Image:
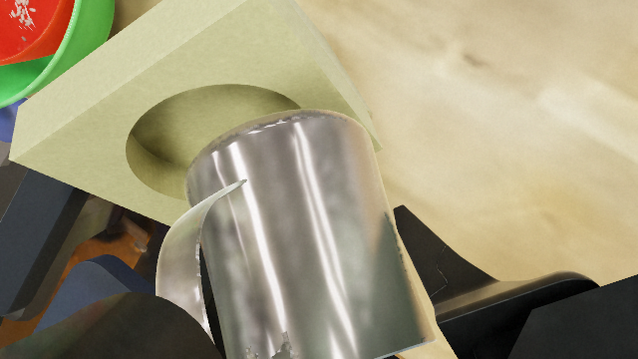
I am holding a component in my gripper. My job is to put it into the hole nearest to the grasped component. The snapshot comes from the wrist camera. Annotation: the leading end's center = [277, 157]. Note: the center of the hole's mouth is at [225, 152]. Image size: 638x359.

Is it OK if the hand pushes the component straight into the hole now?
Not yet. Swing the component's rear end 3° left and 9° towards the camera, pivoting on its leading end. Move the component 21 mm left and 9 mm away from the camera. Then guide it straight in.
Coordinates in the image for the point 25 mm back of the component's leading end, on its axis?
[293, 212]
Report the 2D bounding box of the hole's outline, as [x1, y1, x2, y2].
[125, 83, 313, 202]
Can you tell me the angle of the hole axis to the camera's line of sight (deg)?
52
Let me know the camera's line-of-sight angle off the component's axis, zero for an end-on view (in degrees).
62
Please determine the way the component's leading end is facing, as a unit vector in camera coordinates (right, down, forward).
[-0.29, -0.87, 0.40]
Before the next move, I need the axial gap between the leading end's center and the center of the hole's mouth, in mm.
14
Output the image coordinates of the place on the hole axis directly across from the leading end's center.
[229, 178]
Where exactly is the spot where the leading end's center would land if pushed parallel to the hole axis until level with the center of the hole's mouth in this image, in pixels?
[271, 131]
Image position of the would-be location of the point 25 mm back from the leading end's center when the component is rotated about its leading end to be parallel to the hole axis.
[289, 208]
